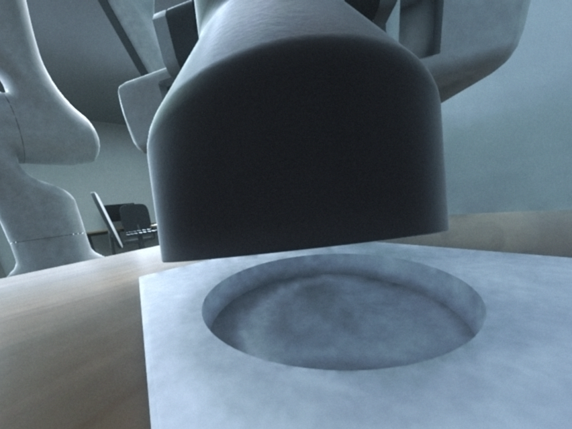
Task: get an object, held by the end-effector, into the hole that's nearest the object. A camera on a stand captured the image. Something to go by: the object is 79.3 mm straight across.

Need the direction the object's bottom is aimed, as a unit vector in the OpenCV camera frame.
[0.11, 0.99, 0.05]
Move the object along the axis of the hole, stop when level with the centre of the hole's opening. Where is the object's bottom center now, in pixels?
(296, 285)
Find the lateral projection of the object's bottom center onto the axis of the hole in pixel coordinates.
(317, 244)
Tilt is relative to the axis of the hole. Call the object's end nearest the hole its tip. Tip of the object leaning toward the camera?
Yes
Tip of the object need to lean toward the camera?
No
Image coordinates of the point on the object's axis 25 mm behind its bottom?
(284, 171)
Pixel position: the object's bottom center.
(292, 246)
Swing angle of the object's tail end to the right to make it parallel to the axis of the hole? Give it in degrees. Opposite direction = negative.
+1
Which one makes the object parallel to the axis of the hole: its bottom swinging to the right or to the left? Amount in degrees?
1° left
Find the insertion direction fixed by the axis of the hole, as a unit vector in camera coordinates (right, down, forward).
[0.13, 0.96, 0.24]
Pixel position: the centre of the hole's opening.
(319, 282)
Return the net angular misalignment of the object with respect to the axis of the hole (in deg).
11
